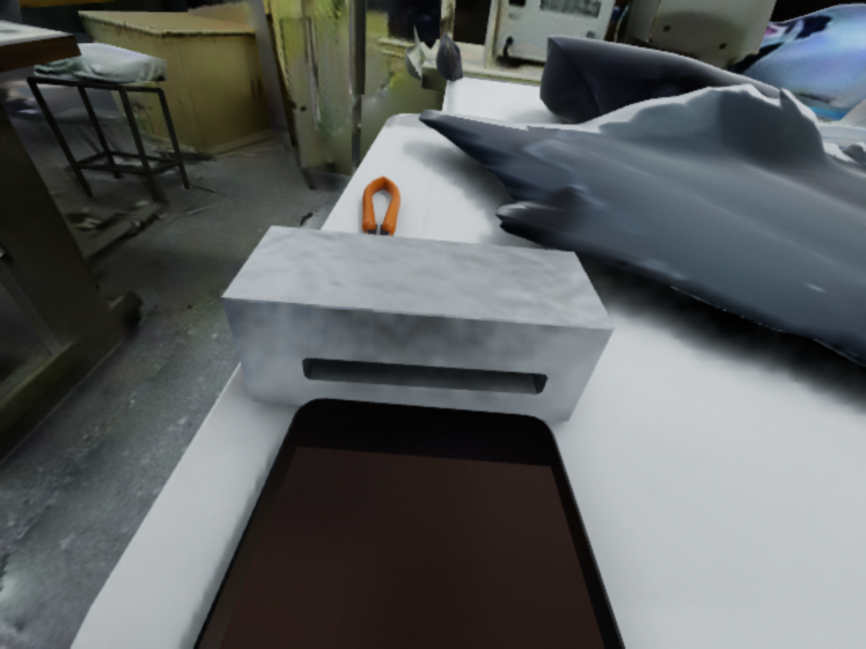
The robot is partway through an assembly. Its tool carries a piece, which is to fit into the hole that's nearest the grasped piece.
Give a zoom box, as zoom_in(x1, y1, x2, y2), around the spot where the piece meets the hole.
zoom_in(200, 249, 600, 649)
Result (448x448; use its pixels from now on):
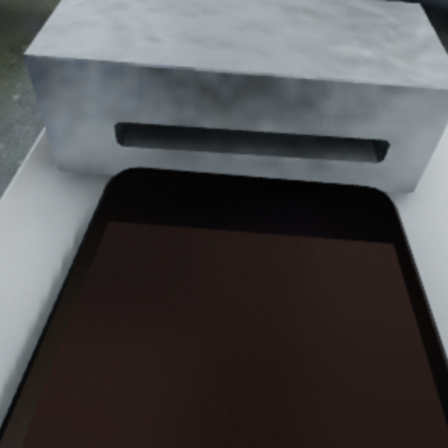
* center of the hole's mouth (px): (253, 143)
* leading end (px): (253, 184)
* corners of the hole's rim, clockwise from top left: (113, 121), (391, 140), (382, 163), (117, 146)
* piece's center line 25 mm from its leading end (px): (251, 254)
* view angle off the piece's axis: 43.0 deg
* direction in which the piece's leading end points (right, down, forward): [0.01, -0.51, 0.86]
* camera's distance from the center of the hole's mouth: 13.8 cm
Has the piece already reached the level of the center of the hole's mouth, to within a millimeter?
no
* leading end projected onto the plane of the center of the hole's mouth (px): (253, 159)
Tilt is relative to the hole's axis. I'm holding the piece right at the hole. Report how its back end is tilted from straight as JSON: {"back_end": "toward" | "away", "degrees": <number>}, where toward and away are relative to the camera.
{"back_end": "toward", "degrees": 8.9}
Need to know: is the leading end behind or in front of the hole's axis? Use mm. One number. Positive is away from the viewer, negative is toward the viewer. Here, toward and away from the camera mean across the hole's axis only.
7.2
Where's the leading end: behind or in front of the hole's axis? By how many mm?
7.2 mm behind
